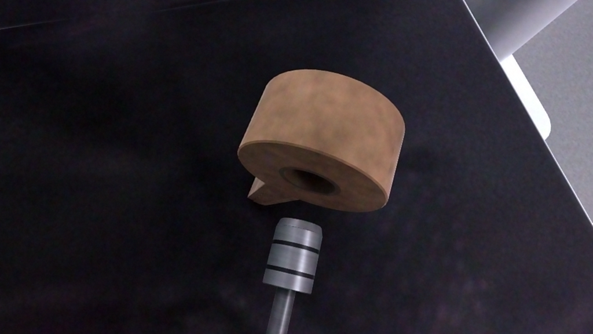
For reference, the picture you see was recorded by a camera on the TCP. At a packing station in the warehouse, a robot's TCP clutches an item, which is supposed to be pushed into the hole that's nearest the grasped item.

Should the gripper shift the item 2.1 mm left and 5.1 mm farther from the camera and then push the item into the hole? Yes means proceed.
No. That move goes the wrong way. Swing the item's rear end 6 deg left, pivoting on its leading end. Shift the item 2.1 mm left and 5.1 mm closer to the camera. Then slide it straight in.
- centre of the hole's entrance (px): (309, 182)
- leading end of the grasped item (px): (301, 223)
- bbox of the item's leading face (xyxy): [279, 217, 322, 229]
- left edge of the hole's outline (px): (284, 173)
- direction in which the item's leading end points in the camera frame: [0.22, -0.92, 0.32]
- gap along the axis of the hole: 15.3 mm
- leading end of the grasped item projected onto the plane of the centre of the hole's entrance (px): (313, 187)
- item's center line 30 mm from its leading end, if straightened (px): (273, 303)
